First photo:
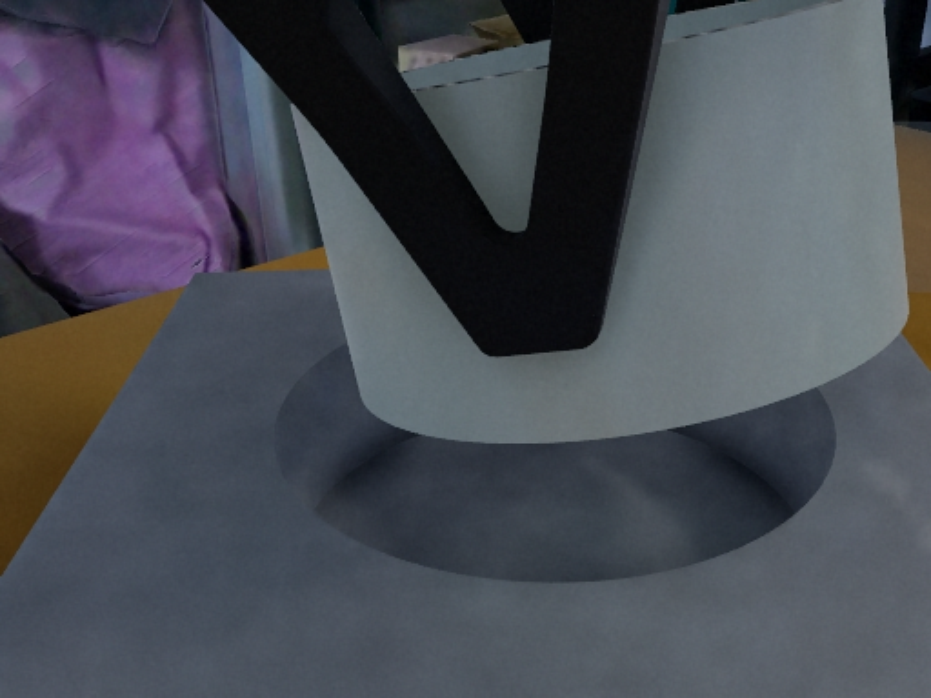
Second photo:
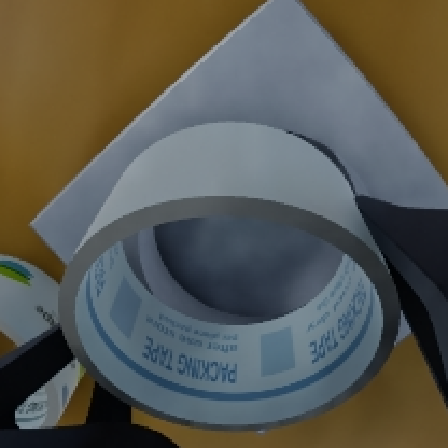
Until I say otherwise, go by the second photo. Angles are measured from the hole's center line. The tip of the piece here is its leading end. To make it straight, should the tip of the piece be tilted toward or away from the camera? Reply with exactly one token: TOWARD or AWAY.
AWAY
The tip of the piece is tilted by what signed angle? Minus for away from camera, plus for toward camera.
+13°
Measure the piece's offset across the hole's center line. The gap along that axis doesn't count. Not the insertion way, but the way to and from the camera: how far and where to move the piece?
7 mm farther from the camera
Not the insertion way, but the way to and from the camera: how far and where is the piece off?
7 mm too close to the camera
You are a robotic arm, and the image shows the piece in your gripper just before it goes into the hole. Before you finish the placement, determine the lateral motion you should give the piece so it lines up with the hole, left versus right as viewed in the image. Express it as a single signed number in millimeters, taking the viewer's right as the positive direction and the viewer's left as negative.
+9 mm
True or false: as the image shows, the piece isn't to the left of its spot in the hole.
False
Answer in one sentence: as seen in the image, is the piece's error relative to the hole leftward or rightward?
Its error is leftward.
